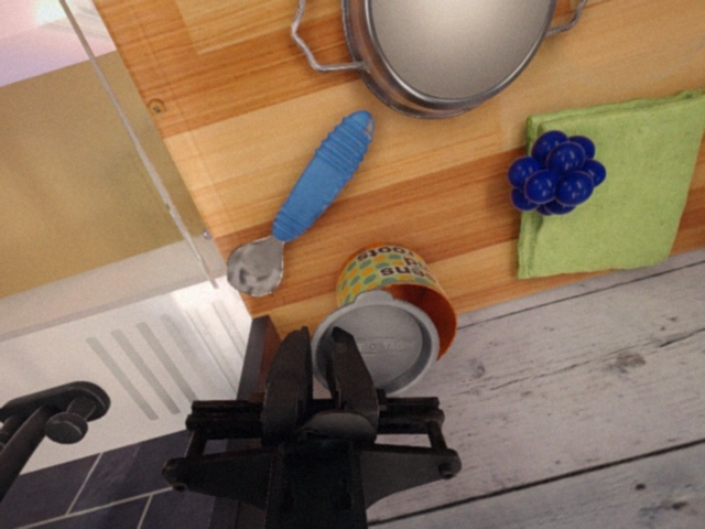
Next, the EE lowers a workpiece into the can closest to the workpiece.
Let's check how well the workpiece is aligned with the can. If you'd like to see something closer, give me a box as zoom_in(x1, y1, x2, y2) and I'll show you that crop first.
zoom_in(230, 160, 540, 470)
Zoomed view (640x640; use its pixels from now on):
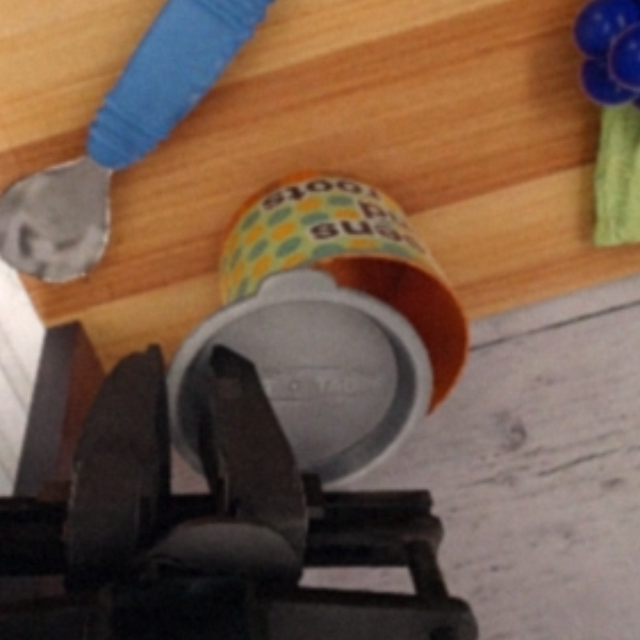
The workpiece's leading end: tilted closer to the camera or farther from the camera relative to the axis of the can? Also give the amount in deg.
Farther, 0.4 degrees
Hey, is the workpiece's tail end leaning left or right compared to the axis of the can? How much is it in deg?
Left, 0.3 degrees
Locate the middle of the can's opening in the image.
[351, 357]
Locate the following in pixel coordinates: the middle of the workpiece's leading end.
[294, 384]
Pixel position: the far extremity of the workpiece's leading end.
[317, 460]
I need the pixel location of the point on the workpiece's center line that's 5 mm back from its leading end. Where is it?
[297, 398]
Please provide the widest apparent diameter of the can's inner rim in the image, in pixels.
234 px
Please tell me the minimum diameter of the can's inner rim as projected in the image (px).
181 px
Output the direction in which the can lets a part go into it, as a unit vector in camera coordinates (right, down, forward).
[-0.09, -0.45, 0.89]
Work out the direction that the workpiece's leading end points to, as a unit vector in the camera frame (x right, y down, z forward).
[-0.08, -0.45, 0.89]
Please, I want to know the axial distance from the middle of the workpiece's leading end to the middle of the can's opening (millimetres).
9 mm
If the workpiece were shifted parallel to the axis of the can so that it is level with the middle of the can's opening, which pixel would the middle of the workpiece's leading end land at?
[289, 362]
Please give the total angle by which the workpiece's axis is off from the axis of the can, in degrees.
0.5 degrees
